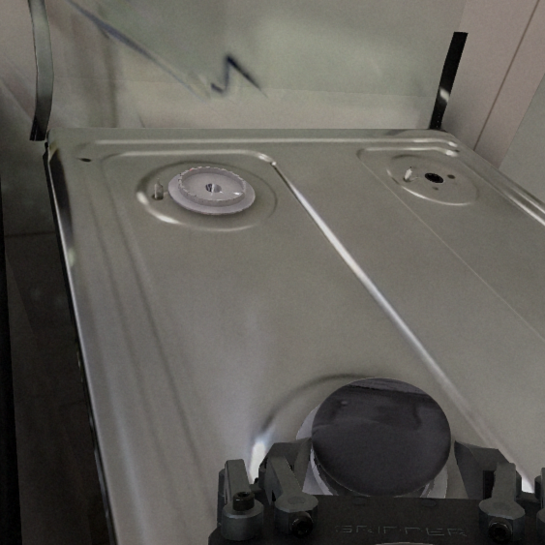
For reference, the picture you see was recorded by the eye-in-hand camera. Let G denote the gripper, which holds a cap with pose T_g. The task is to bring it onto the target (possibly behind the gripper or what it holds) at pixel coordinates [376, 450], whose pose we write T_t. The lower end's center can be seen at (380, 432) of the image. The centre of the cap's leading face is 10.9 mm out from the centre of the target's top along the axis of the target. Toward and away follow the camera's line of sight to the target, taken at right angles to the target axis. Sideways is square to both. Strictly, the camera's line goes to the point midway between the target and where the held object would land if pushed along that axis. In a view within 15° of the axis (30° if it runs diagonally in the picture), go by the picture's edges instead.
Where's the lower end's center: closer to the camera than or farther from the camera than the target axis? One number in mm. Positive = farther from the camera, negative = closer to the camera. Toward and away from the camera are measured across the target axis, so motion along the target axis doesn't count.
3.1

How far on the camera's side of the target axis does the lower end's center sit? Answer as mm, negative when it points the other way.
-3.1

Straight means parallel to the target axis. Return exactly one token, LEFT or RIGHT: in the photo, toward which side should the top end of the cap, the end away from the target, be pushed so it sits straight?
RIGHT

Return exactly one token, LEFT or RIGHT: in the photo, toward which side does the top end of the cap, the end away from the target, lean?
LEFT

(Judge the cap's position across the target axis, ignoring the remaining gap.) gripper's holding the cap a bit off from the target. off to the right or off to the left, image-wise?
to the left

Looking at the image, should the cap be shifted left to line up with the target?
No

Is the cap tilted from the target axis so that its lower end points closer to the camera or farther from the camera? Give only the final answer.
Closer

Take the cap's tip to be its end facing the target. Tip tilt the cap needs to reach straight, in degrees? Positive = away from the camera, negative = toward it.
+2°

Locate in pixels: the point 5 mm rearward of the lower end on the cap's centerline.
(381, 426)

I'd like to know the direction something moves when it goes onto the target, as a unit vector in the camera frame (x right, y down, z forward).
[-0.23, 0.74, 0.63]

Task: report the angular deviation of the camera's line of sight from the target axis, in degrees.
33 degrees

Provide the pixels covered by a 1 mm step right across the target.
2.0

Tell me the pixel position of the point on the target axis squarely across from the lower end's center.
(382, 439)

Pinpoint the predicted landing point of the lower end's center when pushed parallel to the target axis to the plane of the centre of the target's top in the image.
(375, 443)
